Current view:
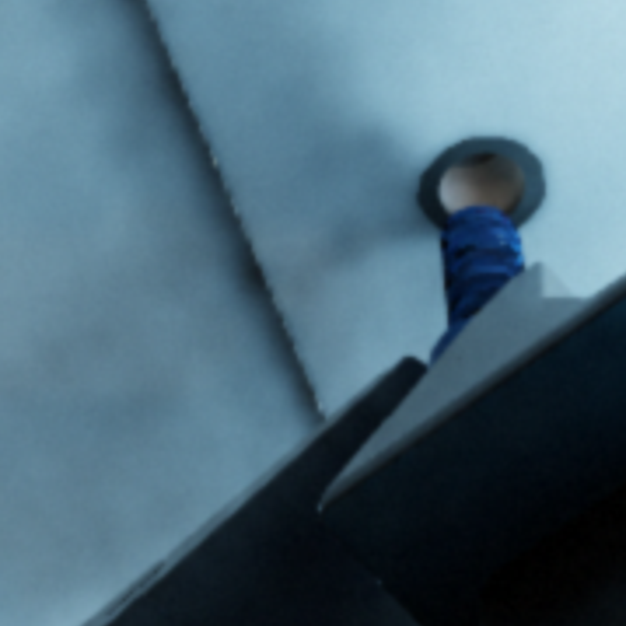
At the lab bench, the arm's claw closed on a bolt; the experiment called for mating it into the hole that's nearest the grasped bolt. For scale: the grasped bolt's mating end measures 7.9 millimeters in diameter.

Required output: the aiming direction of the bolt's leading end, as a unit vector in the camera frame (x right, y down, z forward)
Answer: [-0.03, -0.38, 0.93]

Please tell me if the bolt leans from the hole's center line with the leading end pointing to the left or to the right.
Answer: Right

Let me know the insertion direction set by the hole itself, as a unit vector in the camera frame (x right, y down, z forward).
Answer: [-0.11, -0.42, 0.90]

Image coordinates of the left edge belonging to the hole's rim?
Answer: (440, 199)

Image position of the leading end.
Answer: (480, 238)

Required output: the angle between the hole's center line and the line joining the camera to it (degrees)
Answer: 37°

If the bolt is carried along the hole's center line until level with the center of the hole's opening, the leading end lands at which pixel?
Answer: (471, 203)

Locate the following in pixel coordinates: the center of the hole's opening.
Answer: (482, 188)

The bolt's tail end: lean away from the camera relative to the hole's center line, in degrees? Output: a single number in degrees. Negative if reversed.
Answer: -4

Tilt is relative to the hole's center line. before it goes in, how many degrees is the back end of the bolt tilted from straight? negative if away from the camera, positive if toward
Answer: +4°

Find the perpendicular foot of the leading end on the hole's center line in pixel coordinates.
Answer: (491, 223)

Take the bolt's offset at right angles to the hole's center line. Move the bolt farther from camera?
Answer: No

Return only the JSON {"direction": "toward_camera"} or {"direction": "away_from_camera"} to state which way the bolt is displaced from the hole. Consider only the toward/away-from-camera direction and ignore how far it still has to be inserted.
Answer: {"direction": "away_from_camera"}

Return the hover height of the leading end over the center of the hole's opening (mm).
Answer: 5.7 mm

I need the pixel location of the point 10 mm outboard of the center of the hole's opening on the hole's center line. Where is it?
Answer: (498, 250)

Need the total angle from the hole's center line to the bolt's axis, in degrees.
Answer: 6°
